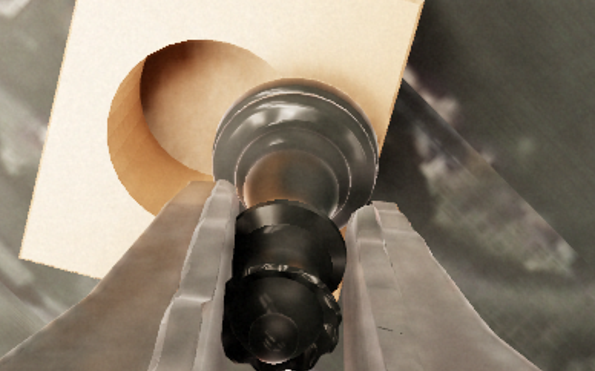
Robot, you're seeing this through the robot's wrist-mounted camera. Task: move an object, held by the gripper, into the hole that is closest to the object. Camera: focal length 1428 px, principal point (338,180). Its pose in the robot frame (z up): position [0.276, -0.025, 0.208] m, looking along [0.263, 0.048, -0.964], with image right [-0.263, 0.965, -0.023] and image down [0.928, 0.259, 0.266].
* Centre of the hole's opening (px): (205,137)

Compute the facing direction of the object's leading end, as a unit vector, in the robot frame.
[-0.20, -0.05, -0.98]
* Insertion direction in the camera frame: [0.02, -0.27, 0.96]

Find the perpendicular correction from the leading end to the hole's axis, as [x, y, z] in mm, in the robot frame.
[1.9, -10.8, 0.0]
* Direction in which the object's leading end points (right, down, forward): [0.03, -0.46, 0.89]

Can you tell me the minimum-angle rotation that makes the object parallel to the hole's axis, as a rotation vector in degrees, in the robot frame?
[3, -11, 0]
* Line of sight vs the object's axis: 26°
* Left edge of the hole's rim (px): (106,136)
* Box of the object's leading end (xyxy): [214, 75, 378, 223]

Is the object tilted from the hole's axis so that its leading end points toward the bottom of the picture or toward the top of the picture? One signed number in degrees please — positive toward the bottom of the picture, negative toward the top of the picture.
-12

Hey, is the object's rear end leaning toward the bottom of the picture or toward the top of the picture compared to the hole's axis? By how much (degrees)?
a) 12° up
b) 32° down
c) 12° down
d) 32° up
c

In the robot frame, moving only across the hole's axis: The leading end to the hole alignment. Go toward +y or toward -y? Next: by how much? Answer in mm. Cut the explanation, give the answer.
10.8 mm -y
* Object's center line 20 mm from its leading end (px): (286,235)
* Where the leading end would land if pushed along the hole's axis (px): (297,145)
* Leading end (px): (296,151)
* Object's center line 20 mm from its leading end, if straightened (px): (286,199)
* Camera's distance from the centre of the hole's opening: 17.0 cm

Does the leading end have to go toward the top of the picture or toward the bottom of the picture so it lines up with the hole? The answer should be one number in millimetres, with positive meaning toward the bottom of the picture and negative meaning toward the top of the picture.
-1.0

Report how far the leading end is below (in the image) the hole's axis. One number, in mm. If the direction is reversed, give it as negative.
1.0
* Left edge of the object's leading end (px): (214,150)
